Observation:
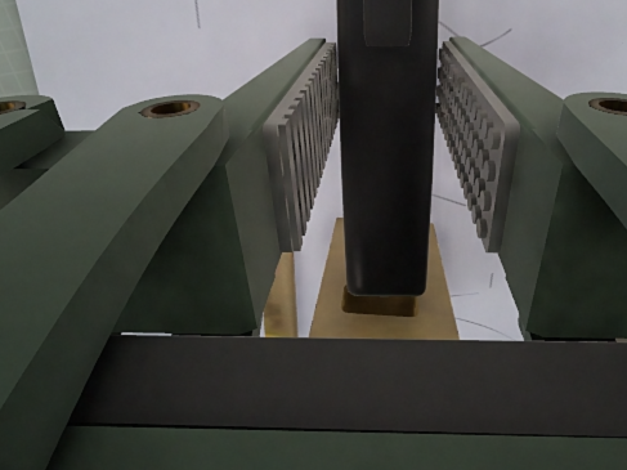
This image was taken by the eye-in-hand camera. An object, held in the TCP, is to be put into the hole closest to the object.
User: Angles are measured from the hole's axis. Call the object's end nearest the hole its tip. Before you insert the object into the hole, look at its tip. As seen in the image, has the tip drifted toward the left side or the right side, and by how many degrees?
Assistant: The right side, 4 degrees
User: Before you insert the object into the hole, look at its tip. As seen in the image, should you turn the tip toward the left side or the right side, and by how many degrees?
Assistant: The left side, 4 degrees
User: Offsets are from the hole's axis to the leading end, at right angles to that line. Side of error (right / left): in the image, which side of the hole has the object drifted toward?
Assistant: Right
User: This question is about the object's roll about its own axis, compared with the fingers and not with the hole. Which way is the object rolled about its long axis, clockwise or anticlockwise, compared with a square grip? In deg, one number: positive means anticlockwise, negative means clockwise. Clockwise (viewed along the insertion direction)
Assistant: 0
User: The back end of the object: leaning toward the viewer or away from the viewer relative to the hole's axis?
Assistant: toward
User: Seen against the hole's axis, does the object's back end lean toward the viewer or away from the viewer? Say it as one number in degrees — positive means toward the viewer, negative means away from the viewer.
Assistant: 5
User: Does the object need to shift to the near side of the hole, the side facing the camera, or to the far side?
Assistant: far
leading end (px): (386, 282)
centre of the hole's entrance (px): (380, 299)
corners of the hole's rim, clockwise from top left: (344, 283), (416, 287), (419, 317), (340, 312)
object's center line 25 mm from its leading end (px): (386, 226)
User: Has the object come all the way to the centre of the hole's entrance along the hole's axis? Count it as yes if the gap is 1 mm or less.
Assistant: no
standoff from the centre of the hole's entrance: 9.5 mm
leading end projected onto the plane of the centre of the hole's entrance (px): (384, 302)
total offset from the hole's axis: 2.4 mm
